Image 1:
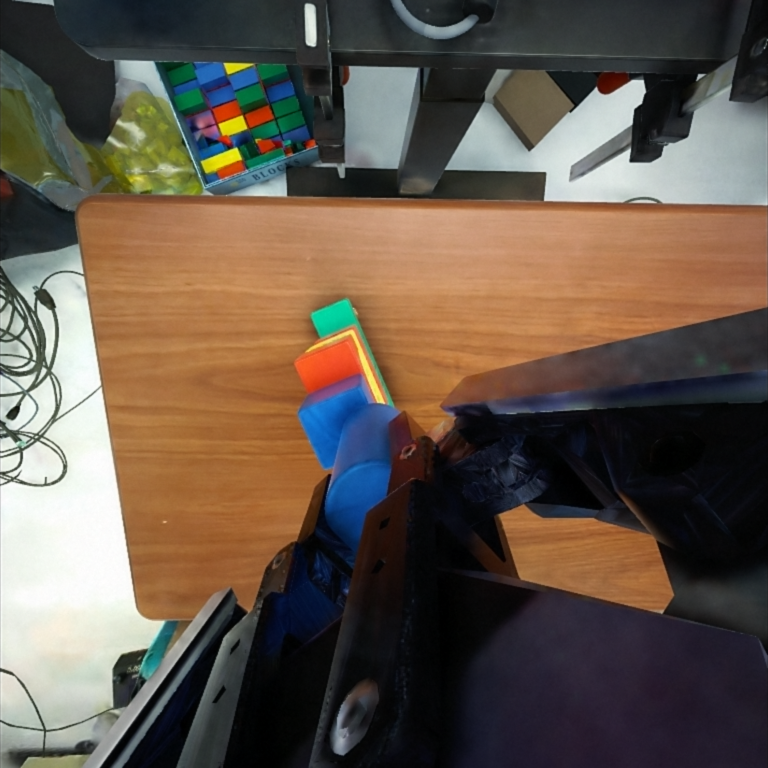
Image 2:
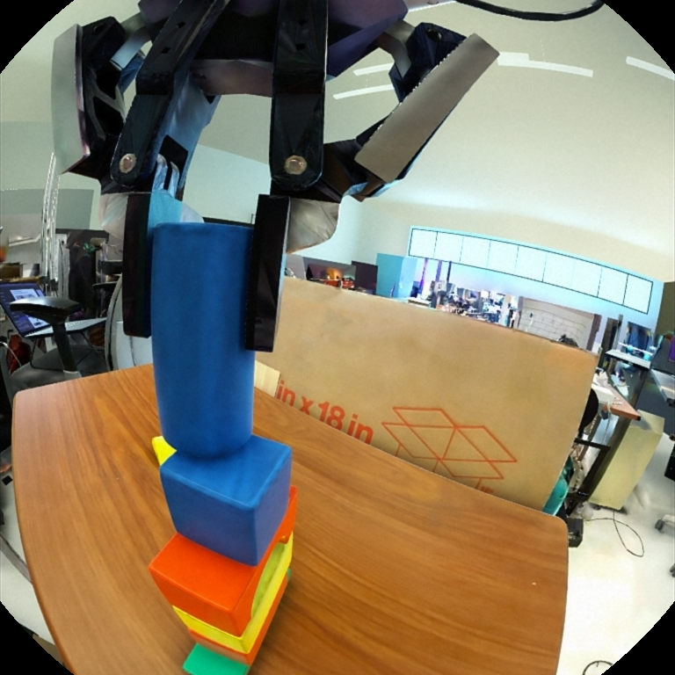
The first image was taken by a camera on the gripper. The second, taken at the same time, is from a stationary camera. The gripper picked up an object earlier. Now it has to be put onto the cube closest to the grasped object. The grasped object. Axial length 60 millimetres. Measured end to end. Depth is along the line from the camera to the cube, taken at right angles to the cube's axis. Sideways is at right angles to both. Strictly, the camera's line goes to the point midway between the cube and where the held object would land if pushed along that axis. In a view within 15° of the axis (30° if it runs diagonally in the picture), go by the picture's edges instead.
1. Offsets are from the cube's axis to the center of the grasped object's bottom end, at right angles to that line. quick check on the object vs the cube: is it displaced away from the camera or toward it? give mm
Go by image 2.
away from the camera, 14.0 mm
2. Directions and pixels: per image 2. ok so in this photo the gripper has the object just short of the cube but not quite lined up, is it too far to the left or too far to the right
too far to the left
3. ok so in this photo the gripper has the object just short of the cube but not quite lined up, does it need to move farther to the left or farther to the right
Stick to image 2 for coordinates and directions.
farther to the right
